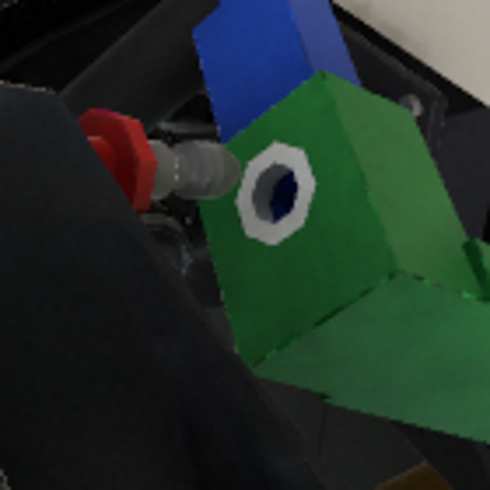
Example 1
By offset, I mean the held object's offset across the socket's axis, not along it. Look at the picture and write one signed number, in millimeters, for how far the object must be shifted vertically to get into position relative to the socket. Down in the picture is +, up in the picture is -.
+0.6 mm

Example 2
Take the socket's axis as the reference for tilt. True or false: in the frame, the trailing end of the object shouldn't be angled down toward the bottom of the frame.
True

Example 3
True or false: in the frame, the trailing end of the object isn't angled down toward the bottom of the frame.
False

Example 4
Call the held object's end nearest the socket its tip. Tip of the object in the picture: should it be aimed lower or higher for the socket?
lower

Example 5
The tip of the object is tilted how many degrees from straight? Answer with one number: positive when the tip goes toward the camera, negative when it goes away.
-11°

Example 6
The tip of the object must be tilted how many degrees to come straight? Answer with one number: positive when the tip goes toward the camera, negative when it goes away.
+11°
